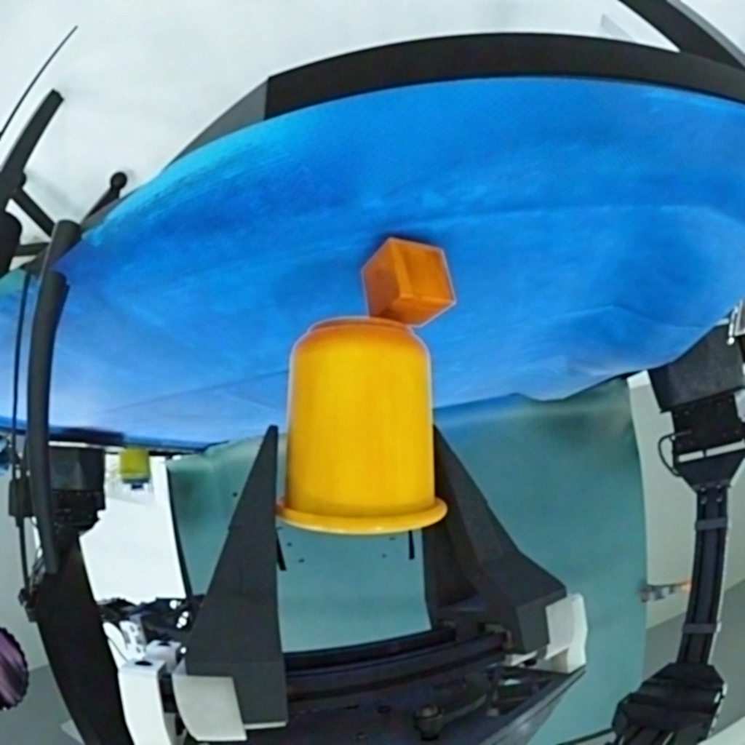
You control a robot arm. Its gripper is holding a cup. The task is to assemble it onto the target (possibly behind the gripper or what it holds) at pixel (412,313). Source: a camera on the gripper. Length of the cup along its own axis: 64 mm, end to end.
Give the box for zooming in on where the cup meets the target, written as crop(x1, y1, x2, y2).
crop(120, 240, 510, 630)
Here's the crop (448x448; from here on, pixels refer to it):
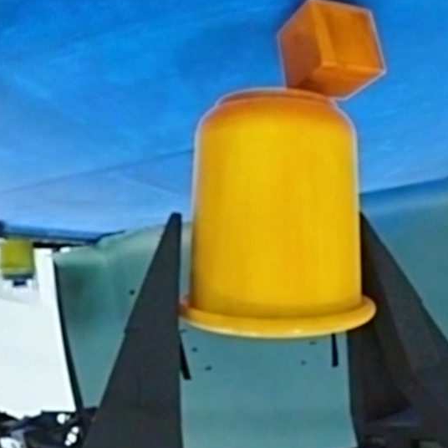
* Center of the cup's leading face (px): x=276, y=107
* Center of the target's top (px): x=335, y=84
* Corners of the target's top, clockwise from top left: x=284, y=96, x=322, y=63, x=387, y=72, x=345, y=100
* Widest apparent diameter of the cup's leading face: 121 px
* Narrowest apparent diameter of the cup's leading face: 34 px
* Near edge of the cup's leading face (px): x=267, y=87
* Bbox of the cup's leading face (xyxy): [215, 87, 337, 122]
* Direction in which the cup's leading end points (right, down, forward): [0.01, -0.98, 0.17]
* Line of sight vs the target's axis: 68 deg
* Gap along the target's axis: 7 mm
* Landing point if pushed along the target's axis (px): x=273, y=86
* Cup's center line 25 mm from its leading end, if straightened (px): x=287, y=184
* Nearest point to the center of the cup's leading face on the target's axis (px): x=339, y=103

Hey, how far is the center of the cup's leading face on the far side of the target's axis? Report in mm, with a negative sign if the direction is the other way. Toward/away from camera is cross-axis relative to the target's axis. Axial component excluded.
-7

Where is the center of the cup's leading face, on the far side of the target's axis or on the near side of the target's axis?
Near side

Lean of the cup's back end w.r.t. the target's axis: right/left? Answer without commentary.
Left

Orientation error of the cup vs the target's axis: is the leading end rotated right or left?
Right

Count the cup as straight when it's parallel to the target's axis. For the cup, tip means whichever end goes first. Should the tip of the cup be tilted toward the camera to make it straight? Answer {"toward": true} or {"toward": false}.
{"toward": false}

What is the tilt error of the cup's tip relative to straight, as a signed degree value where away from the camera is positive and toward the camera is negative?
-3°
